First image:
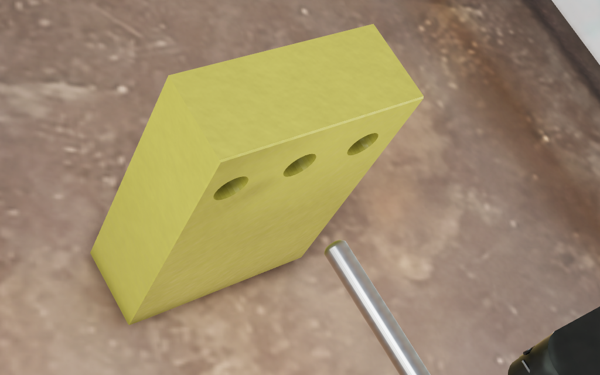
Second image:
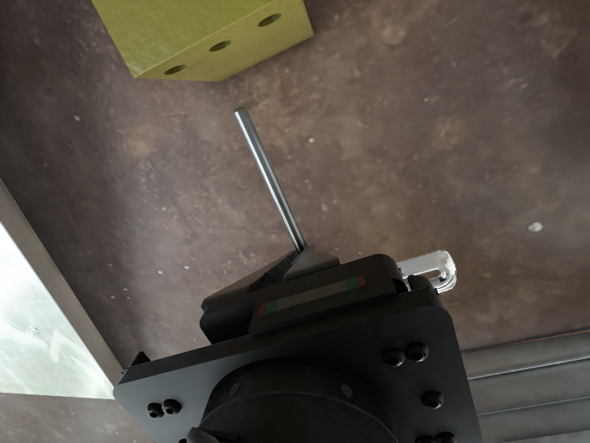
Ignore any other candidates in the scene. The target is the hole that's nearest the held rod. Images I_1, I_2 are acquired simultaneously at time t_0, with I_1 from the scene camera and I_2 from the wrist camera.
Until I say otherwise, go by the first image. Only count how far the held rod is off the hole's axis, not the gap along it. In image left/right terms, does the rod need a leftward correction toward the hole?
No
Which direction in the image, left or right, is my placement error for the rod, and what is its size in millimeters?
Left, 4.2 mm
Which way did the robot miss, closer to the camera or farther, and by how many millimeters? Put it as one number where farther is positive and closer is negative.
-1.5 mm
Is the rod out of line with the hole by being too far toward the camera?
Yes
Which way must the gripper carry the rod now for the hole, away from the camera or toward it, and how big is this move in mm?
Away from the camera, 1.5 mm.
